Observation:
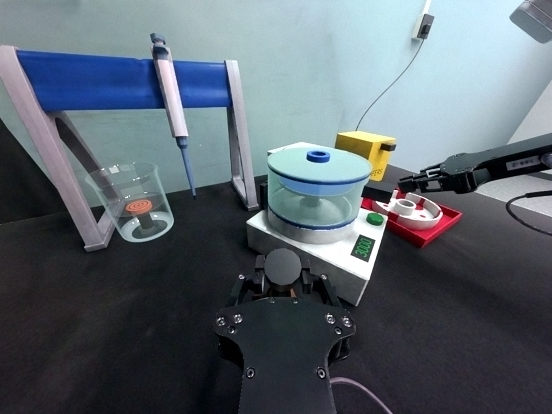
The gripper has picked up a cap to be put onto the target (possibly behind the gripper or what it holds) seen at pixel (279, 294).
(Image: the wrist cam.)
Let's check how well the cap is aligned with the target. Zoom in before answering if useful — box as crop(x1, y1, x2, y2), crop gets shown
crop(240, 220, 340, 320)
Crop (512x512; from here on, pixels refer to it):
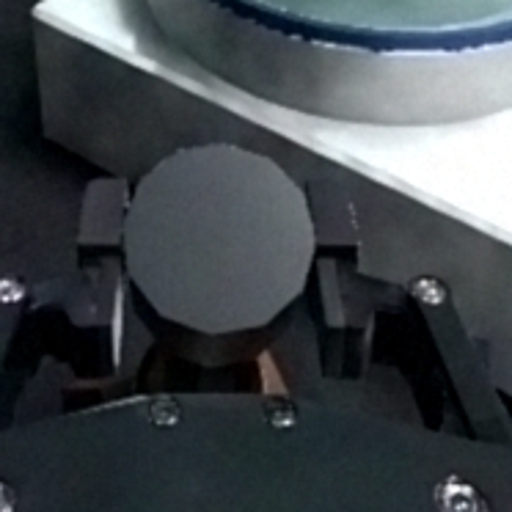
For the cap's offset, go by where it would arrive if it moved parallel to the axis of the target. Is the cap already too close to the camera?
No
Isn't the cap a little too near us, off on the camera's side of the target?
No
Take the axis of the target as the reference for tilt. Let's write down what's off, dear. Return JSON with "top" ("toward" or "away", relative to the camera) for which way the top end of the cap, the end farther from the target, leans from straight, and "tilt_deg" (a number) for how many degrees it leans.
{"top": "toward", "tilt_deg": 20}
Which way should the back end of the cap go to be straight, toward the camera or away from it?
Away from the camera, by 20°.
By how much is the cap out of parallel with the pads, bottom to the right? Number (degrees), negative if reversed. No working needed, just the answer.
0
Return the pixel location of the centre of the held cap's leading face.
(215, 273)
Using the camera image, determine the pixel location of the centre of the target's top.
(200, 379)
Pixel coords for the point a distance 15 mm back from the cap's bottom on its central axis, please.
(217, 246)
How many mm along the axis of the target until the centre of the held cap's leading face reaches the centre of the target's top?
11.6 mm
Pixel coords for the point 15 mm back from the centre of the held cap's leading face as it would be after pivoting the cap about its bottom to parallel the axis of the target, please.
(217, 221)
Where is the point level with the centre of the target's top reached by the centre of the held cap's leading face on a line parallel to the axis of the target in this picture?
(213, 310)
